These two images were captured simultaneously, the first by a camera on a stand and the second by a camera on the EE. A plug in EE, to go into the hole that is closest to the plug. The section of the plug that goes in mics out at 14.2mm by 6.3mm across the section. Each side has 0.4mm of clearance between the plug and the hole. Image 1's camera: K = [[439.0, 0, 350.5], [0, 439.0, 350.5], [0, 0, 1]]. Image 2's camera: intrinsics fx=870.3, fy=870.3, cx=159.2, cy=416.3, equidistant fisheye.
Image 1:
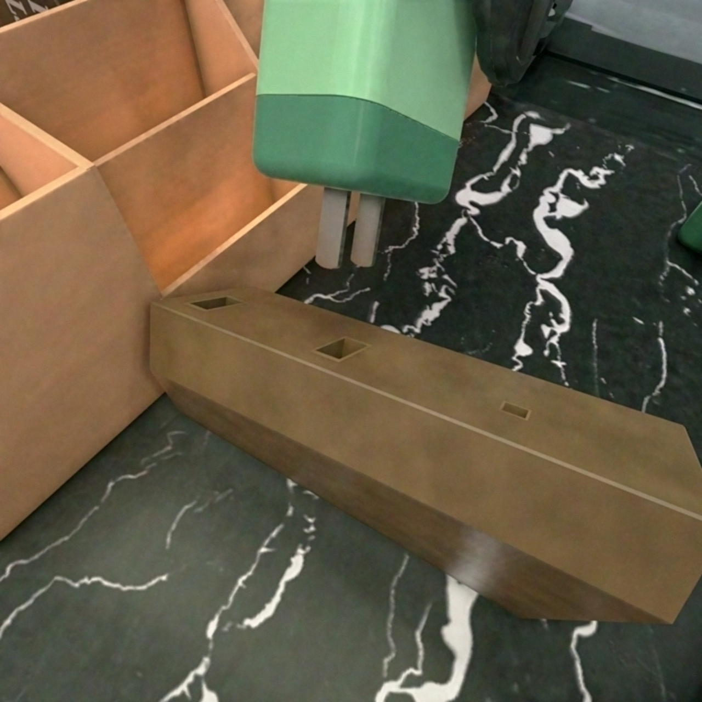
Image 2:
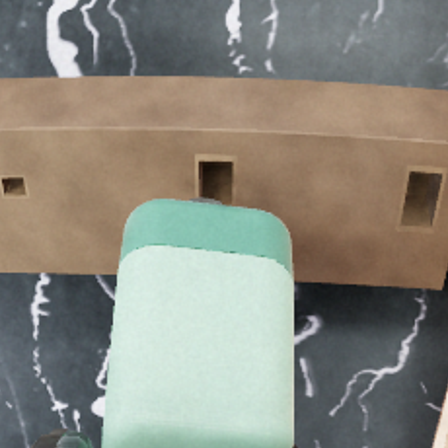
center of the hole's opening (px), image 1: (342, 348)
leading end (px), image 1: (345, 267)
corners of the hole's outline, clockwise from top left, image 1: (314, 350), (345, 338), (367, 345), (339, 359)
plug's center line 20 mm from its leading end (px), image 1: (359, 171)
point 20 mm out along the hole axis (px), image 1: (355, 272)
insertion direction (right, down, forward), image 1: [-0.17, 0.92, 0.35]
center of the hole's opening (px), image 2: (215, 189)
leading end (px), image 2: (201, 226)
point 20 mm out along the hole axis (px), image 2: (211, 251)
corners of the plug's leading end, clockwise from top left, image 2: (188, 195), (223, 199), (213, 254), (181, 251)
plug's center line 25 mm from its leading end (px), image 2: (196, 322)
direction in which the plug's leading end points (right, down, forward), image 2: [0.07, -0.80, 0.59]
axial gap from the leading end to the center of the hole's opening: 22.2 mm
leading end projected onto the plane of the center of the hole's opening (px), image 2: (207, 157)
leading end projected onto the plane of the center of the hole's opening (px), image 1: (330, 357)

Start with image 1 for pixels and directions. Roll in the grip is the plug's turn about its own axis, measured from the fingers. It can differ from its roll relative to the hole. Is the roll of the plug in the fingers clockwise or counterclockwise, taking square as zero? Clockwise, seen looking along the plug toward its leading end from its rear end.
clockwise

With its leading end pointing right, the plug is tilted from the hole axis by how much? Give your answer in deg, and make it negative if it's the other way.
1

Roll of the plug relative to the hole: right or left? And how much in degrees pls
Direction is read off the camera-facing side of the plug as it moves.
8° left

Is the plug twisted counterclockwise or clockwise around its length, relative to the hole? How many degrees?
8° clockwise

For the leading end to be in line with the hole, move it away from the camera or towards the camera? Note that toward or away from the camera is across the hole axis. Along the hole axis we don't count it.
away
